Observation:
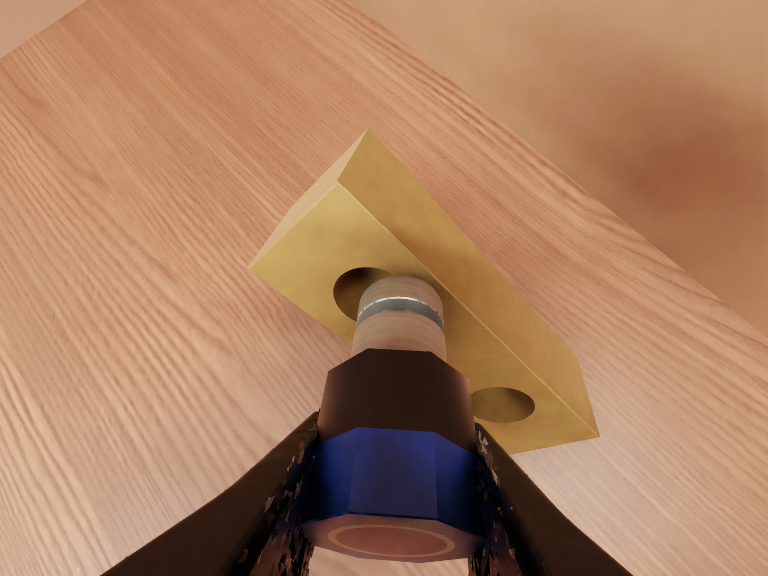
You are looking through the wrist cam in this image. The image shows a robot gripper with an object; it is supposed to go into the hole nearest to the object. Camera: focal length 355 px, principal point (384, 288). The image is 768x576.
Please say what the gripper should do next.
Swing the object's back end 6 degrees left, pivoting on its leading end. Shift the object 9.0 mm left and 3.2 mm away from the camera. Then slide it straight in.
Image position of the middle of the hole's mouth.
(373, 299)
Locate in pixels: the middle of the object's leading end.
(400, 304)
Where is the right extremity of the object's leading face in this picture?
(440, 310)
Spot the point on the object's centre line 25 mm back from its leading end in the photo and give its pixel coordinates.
(397, 371)
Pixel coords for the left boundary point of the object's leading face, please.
(360, 298)
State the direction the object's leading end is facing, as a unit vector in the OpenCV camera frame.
[0.06, -0.68, 0.73]
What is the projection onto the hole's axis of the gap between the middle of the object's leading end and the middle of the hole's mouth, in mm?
2.4
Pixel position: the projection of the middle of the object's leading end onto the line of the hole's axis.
(371, 304)
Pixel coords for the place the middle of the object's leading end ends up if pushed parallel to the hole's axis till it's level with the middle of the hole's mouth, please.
(401, 299)
